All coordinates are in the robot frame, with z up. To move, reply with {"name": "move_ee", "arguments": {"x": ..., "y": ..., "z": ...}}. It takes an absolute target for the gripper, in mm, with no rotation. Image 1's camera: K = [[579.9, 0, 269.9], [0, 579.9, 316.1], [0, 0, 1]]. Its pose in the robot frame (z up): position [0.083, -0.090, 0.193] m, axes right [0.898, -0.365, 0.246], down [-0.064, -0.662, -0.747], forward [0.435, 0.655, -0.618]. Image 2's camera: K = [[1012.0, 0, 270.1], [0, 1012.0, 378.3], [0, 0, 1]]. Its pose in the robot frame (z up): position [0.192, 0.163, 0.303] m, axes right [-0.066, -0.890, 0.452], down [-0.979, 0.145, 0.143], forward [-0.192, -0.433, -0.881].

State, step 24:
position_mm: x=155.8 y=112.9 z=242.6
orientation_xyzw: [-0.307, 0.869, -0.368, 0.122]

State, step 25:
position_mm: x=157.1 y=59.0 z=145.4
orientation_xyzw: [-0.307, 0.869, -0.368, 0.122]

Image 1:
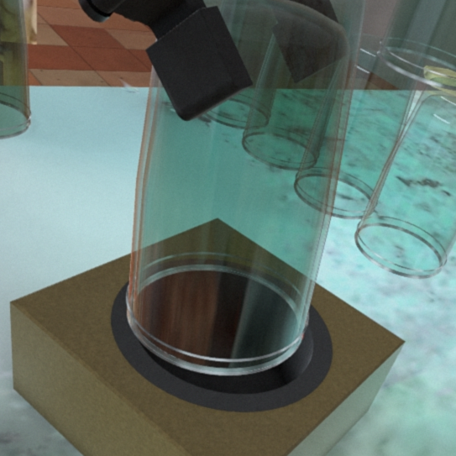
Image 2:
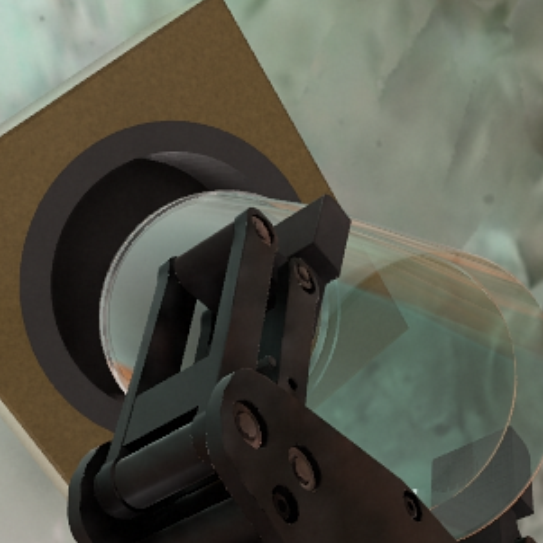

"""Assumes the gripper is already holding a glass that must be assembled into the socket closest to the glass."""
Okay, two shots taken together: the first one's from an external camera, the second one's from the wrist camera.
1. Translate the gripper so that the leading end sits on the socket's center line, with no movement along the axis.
{"name": "move_ee", "arguments": {"x": 164.8, "y": 64.8, "z": 145.4}}

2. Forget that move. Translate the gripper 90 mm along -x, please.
{"name": "move_ee", "arguments": {"x": 67.1, "y": 59.0, "z": 145.4}}

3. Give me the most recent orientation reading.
[-0.307, 0.869, -0.368, 0.122]
